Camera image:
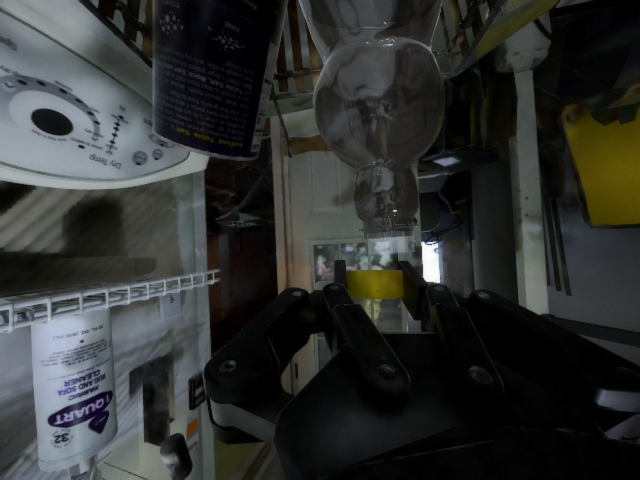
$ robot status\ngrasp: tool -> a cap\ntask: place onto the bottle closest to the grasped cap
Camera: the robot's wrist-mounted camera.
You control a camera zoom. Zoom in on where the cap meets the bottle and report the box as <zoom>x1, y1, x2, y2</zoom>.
<zoom>310, 180, 470, 340</zoom>
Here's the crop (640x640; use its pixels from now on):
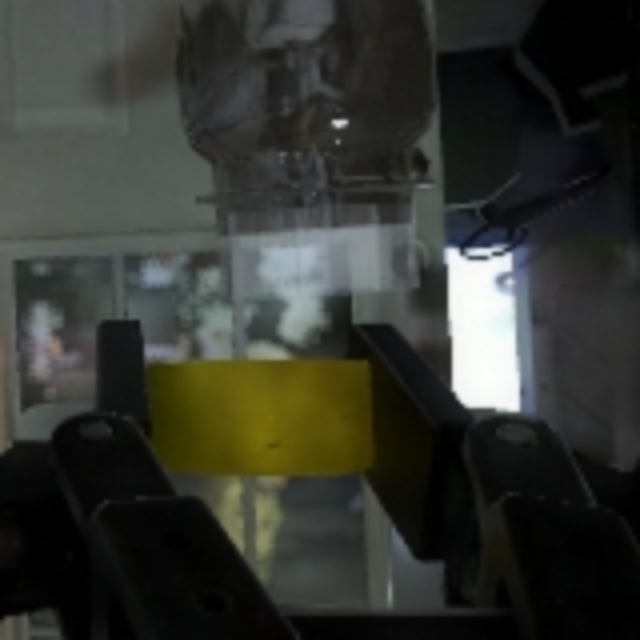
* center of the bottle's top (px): [316, 294]
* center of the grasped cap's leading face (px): [255, 363]
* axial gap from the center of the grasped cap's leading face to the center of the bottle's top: 11 mm
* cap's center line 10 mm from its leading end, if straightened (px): [258, 427]
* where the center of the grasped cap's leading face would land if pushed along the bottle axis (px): [251, 295]
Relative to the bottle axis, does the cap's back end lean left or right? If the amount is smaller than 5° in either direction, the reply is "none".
none
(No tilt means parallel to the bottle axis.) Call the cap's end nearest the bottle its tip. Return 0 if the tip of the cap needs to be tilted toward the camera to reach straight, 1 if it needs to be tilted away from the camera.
0
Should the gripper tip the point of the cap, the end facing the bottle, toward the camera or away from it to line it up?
Toward the camera
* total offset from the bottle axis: 11 mm
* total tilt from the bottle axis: 8.0°
